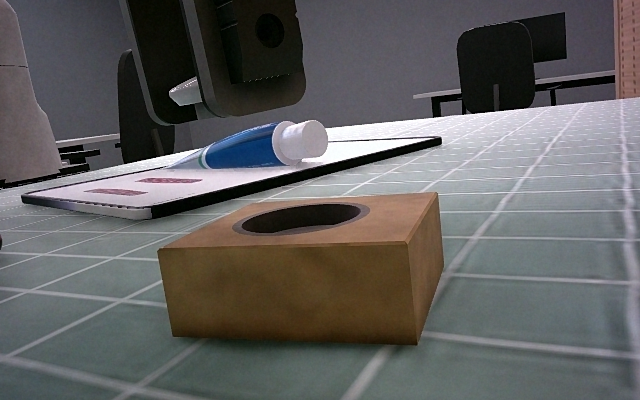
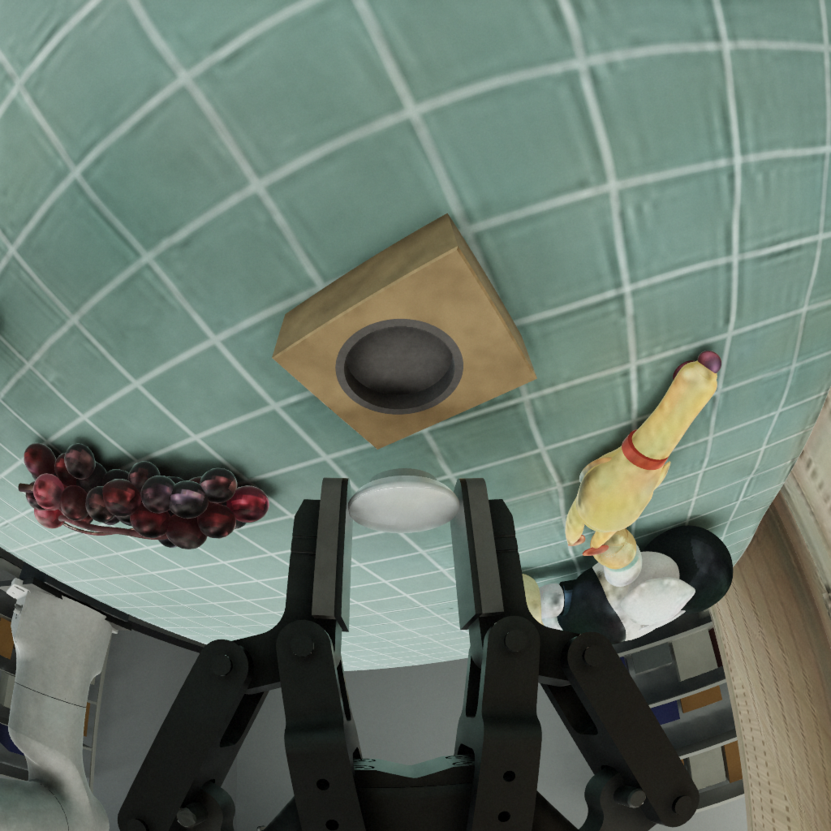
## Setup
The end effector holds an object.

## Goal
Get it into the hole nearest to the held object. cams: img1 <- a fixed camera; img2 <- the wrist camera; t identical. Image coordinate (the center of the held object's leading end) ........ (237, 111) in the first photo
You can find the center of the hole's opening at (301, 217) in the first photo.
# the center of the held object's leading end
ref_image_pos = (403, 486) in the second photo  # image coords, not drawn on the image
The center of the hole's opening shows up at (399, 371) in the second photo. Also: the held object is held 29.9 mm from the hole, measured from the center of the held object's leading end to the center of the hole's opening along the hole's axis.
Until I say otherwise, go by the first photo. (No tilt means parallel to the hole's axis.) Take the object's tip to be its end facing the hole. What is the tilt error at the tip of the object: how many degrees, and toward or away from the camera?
2.1° away from the camera
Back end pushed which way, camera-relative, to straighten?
Away from the camera.
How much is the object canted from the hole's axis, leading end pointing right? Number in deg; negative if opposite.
3.9
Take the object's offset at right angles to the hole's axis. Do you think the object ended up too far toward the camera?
Yes
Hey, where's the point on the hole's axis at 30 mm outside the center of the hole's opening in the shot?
(286, 105)
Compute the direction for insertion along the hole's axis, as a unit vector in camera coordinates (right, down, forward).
[0.12, 0.98, 0.18]
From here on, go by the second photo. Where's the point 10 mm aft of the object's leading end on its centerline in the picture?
(404, 519)
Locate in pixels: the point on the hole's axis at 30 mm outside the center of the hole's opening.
(402, 453)
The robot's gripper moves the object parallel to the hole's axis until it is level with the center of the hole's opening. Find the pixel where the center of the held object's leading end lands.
(400, 406)
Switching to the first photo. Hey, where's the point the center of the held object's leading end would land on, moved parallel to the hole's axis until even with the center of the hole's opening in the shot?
(254, 230)
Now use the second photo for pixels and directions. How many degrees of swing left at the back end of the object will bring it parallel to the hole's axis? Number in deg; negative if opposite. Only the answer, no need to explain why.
-0.4
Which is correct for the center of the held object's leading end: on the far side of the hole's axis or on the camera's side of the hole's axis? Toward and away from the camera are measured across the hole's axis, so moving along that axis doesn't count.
Far side
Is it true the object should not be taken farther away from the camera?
Yes
